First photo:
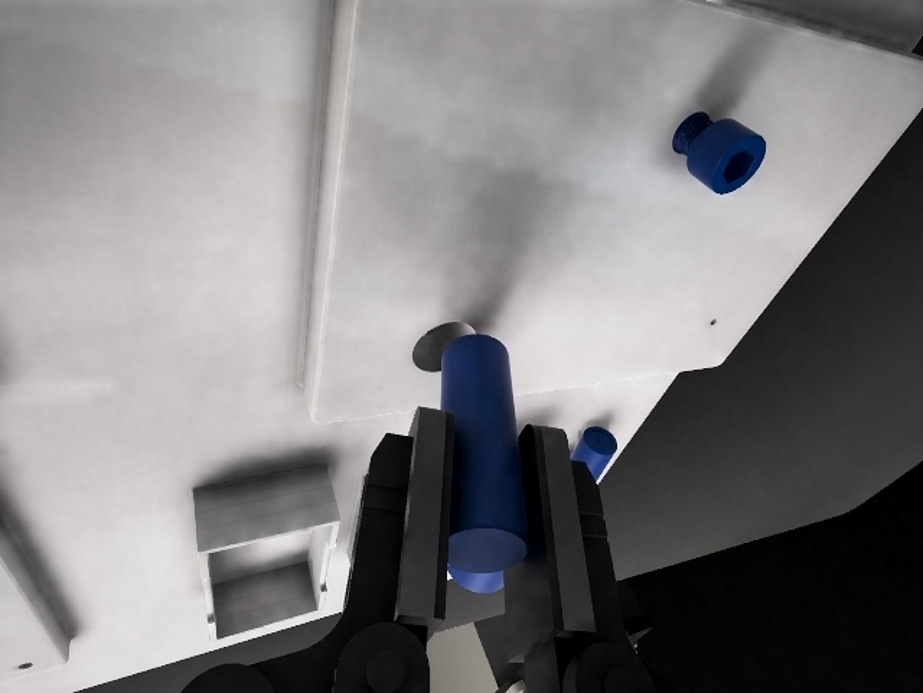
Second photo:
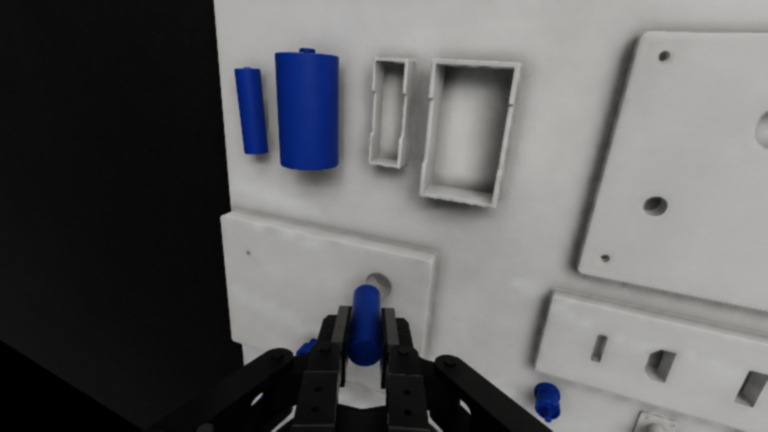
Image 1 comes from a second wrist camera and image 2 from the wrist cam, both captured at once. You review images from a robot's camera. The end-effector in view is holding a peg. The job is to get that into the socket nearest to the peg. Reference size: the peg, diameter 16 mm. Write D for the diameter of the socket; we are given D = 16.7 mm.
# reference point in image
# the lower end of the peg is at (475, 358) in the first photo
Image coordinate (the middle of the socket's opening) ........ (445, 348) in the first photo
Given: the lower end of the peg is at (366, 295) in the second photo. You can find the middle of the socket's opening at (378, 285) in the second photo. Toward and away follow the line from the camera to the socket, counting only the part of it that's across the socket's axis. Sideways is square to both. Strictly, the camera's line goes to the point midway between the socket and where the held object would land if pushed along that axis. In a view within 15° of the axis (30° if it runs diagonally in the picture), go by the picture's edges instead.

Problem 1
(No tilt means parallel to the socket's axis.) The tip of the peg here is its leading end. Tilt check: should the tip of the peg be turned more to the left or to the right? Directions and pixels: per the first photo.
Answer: left

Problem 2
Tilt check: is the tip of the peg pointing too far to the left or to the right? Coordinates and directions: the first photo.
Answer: right

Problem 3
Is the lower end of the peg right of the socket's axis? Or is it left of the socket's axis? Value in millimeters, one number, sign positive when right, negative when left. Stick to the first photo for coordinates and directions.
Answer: 5.3

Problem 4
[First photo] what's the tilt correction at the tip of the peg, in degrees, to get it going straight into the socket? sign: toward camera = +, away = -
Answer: +14°

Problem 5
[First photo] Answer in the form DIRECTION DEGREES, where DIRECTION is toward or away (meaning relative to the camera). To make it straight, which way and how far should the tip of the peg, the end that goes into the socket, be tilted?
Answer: toward 14
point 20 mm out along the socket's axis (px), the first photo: (476, 409)
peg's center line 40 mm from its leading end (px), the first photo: (480, 505)
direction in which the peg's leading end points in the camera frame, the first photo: [0.00, -0.65, 0.76]
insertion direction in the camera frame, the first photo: [-0.37, -0.68, 0.63]
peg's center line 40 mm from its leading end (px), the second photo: (365, 340)
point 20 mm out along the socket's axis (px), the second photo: (365, 302)
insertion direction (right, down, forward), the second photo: [0.36, -0.30, 0.89]
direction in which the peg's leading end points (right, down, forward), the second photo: [-0.03, -0.36, 0.93]
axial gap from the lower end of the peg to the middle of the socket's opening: 8.0 mm
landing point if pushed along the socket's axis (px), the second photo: (371, 289)
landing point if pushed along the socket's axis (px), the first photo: (463, 336)

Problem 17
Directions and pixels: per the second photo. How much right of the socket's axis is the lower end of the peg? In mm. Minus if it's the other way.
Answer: -1.6

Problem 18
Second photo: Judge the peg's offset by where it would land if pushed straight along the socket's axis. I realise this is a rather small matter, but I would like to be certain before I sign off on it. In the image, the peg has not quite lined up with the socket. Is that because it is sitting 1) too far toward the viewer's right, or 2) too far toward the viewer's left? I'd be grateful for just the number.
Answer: 2

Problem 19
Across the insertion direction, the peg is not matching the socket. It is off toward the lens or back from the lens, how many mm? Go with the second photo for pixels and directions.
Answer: Back from the lens, 5.2 mm.
